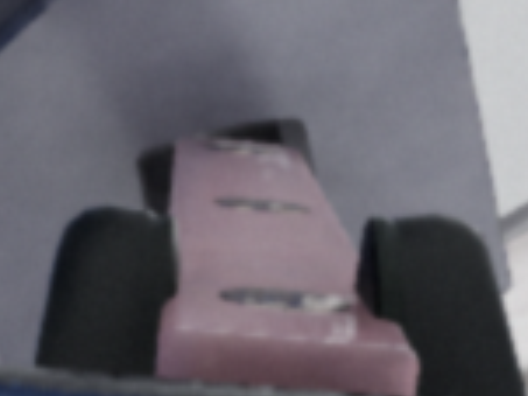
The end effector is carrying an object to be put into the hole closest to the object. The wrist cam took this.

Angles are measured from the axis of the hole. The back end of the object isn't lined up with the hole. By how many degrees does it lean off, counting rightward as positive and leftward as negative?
-10°
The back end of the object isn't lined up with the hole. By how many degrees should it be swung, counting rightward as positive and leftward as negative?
+10°
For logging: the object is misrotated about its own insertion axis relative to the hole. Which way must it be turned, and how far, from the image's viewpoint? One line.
counterclockwise 17 degrees
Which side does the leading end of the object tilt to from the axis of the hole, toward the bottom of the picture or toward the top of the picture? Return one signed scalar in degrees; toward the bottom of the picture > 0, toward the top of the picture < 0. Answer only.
-1
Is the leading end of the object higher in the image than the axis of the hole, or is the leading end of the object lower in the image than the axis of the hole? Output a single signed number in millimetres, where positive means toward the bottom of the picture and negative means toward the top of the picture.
-1.6
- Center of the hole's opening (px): [231, 197]
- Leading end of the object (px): [234, 180]
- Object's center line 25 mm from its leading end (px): [239, 208]
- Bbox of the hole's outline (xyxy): [132, 110, 329, 283]
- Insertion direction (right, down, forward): [-0.15, -0.12, 0.98]
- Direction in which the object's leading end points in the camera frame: [0.02, -0.14, 0.99]
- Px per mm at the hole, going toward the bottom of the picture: 10.9
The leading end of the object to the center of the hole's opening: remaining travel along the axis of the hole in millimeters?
Unclear when looking along the axis: roughly 0 to 12 mm. A look from the side would help.
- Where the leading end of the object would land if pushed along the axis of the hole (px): [233, 179]
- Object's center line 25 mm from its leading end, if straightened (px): [292, 200]
